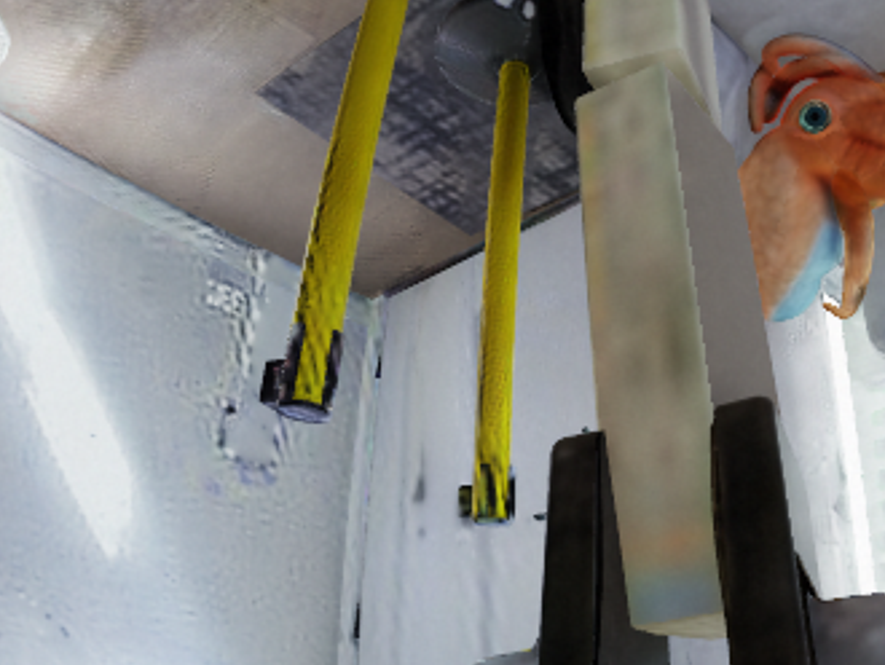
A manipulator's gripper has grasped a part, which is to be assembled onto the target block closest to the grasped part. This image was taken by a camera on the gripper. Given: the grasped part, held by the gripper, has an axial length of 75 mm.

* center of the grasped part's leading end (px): [657, 123]
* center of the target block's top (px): [656, 110]
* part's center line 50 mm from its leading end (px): [693, 433]
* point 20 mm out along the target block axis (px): [662, 220]
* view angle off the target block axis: 50°
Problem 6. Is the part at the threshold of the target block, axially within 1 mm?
yes
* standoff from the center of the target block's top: 0.9 mm
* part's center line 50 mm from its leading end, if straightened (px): [673, 434]
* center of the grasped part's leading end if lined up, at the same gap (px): [656, 114]
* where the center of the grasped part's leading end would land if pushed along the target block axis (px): [657, 118]
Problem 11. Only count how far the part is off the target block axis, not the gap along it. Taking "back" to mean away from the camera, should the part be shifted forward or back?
forward
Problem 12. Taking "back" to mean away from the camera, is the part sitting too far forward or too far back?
too far back
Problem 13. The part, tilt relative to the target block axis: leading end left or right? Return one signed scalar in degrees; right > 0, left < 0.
-3
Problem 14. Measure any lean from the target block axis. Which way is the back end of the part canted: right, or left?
It's canted right.
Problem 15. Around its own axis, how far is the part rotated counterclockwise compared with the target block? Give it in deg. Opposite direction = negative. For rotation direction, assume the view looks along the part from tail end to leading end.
10
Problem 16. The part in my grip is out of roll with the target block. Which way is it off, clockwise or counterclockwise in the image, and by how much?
Counterclockwise, by 10°.
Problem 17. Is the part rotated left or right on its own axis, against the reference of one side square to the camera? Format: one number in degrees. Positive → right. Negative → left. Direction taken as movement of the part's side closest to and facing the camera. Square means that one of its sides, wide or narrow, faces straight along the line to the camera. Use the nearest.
-24
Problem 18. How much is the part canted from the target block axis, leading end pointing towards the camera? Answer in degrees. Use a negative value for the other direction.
0
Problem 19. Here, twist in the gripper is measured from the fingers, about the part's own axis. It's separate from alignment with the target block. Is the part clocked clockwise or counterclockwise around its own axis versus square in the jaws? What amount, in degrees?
counterclockwise, 11°
